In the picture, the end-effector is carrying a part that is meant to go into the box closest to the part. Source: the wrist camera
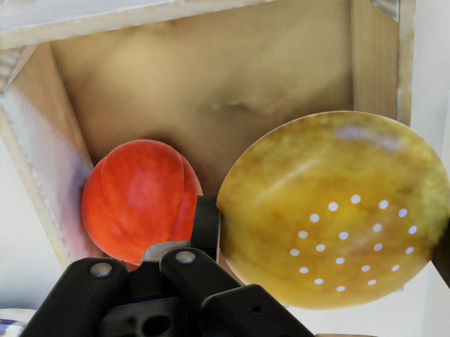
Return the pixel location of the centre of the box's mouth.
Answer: [220, 187]
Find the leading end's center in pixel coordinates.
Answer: [328, 210]
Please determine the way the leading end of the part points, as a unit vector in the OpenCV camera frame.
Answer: [-0.02, -0.52, 0.85]
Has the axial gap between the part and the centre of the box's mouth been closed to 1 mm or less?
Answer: No
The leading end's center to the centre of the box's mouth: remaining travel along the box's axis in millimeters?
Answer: 20.0 mm
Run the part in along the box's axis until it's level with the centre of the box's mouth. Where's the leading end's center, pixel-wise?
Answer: [316, 175]
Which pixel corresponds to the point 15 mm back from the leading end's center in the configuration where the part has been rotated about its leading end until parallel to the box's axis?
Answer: [339, 242]
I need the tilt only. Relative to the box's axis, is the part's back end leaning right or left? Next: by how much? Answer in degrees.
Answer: Left, 1°
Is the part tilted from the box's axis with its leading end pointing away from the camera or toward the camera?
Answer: Away
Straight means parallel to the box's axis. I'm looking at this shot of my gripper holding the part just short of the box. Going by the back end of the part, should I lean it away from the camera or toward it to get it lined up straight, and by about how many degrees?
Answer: Away from the camera, 2°
